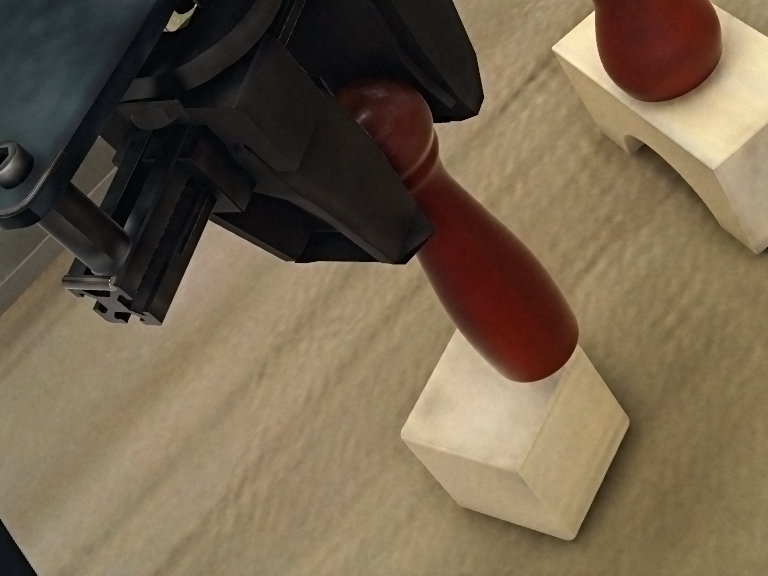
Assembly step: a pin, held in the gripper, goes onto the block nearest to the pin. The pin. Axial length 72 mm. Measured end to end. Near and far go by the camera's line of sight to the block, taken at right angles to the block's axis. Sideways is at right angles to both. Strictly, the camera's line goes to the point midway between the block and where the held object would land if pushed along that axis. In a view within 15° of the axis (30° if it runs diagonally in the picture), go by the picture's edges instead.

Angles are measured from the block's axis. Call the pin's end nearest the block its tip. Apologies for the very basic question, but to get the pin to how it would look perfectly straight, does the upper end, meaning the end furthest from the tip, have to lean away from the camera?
Yes
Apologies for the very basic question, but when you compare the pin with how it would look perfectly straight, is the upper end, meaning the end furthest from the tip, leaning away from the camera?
No
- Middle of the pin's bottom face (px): (535, 342)
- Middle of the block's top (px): (486, 389)
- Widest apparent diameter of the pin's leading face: 97 px
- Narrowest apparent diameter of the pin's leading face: 74 px
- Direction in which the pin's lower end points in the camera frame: [0.47, 0.54, 0.70]
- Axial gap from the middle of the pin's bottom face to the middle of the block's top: 9.1 mm
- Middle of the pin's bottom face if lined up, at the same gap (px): (465, 364)
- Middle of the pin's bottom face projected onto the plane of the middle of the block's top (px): (554, 368)
